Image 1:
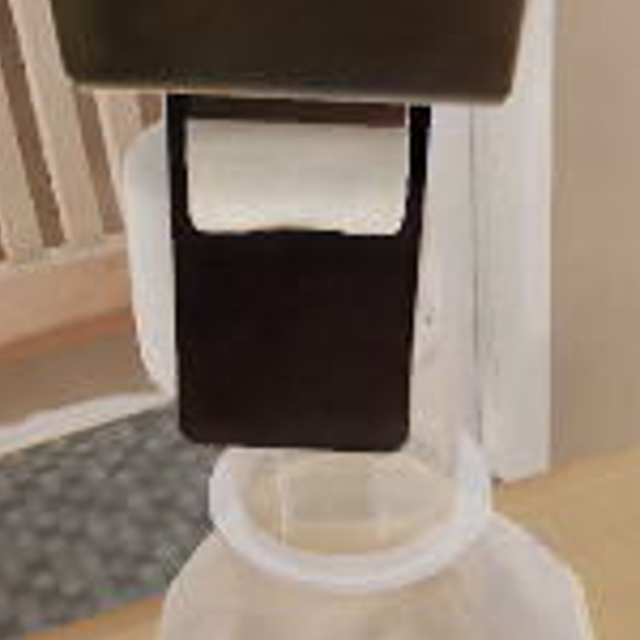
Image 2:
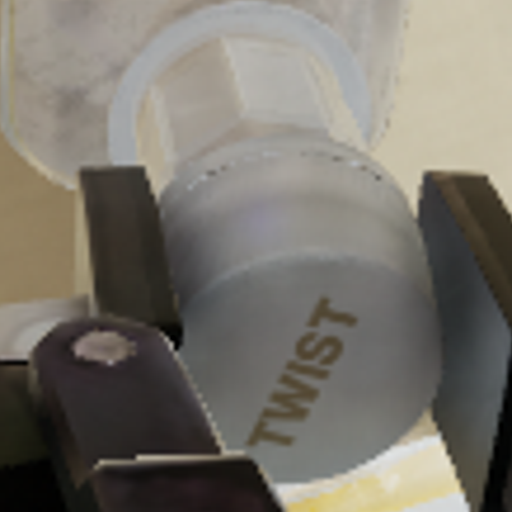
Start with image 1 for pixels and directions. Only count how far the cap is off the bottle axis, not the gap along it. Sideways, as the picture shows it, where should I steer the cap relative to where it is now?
Further right

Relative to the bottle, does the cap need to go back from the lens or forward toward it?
Back from the lens, 1.1 mm.
